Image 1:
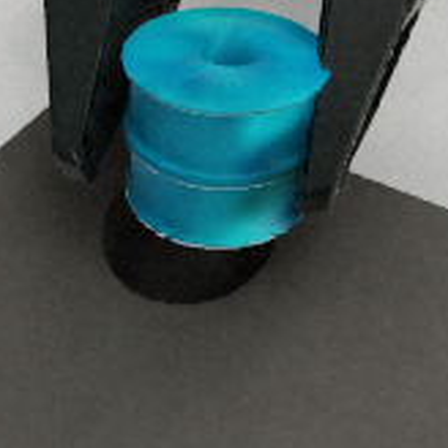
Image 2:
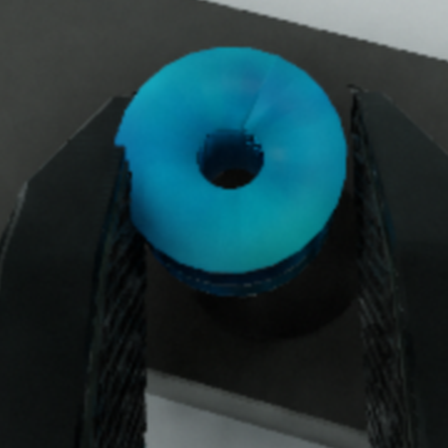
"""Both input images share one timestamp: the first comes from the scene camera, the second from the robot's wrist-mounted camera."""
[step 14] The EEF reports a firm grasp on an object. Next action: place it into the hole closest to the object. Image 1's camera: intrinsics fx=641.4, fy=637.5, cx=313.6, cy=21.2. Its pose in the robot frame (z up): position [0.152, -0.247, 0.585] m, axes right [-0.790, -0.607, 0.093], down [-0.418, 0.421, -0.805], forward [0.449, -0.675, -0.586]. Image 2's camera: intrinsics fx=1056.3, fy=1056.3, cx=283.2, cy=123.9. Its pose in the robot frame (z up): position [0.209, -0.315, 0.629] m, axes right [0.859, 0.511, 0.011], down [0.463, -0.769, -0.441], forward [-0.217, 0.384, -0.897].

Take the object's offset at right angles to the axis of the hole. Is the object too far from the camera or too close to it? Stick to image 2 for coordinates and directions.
Too far from the camera, by 1.6 mm.
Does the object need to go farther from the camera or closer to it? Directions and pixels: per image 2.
Closer to the camera, by 1.6 mm.
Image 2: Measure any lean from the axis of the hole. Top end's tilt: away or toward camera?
toward
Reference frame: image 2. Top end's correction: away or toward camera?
away
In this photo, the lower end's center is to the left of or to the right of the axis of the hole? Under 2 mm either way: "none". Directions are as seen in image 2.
Left
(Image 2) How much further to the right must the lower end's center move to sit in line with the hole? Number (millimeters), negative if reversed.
3.9
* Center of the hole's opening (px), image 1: (191, 223)
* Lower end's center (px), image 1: (221, 178)
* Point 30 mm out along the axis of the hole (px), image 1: (186, 29)
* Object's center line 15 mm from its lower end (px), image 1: (228, 62)
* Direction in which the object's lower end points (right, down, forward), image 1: [-0.11, 0.89, 0.44]
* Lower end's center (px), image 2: (236, 196)
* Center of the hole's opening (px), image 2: (274, 245)
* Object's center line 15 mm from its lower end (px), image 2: (230, 159)
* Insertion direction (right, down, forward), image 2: [-0.01, 0.44, 0.90]
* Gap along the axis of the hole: 10.9 mm
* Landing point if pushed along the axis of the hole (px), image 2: (239, 233)
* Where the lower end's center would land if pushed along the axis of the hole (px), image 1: (221, 238)
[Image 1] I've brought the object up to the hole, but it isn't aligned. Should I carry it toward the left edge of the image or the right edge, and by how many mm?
The left edge, 3.5 mm
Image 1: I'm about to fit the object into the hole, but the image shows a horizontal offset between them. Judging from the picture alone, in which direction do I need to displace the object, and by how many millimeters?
Left, 3.5 mm.
